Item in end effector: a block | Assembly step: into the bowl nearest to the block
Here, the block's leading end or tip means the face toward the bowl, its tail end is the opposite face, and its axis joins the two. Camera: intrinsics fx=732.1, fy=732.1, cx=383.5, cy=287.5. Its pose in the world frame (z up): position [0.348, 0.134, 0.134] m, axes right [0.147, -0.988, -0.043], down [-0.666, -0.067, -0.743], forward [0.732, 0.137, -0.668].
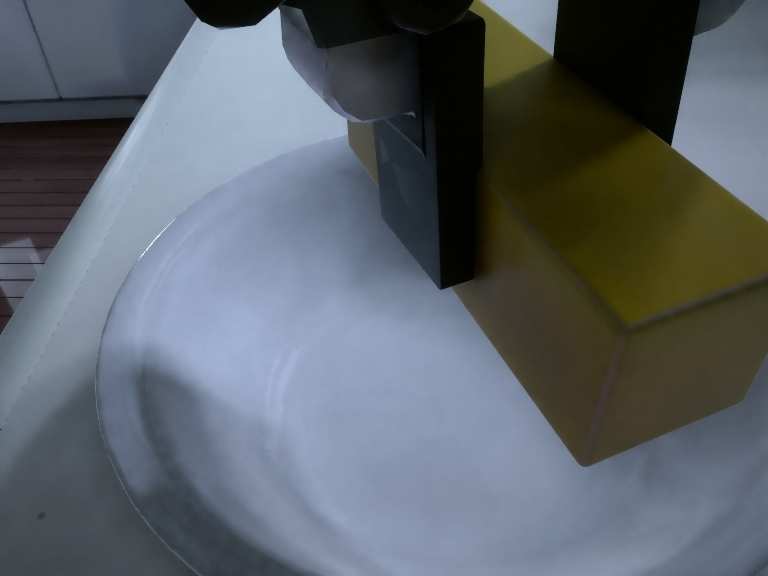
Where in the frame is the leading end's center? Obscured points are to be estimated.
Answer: [508, 251]
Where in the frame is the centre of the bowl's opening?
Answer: [453, 294]
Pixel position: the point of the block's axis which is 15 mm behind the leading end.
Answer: [518, 177]
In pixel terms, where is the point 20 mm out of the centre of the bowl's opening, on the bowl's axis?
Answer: [456, 211]
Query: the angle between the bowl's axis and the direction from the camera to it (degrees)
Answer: 48
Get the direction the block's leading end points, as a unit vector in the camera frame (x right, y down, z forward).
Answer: [0.02, 0.72, 0.70]
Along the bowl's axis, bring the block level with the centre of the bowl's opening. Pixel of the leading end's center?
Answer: [501, 332]
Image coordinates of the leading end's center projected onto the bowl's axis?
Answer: [456, 214]
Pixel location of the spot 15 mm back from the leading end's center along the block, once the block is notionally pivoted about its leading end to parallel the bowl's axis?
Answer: [515, 175]
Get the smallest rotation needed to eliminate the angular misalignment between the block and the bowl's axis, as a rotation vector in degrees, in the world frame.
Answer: [-2, 2, 0]
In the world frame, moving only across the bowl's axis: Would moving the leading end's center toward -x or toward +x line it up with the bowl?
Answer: +x
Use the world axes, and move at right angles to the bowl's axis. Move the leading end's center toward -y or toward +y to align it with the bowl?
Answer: +y
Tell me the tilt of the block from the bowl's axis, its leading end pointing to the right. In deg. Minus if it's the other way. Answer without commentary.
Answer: -2
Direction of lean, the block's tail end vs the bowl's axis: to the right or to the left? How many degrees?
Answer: 2° right
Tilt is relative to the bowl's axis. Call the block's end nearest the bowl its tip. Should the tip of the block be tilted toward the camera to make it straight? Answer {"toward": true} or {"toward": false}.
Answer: {"toward": true}
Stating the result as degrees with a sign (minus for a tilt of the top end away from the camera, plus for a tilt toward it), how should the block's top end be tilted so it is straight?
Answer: -2°
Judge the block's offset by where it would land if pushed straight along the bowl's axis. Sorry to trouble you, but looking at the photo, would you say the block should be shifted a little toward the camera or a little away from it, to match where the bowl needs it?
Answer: away
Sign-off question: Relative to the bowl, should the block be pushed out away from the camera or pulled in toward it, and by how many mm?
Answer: Out away from the camera, 9.8 mm
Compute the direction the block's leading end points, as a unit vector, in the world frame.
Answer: [0.03, 0.03, -1.00]
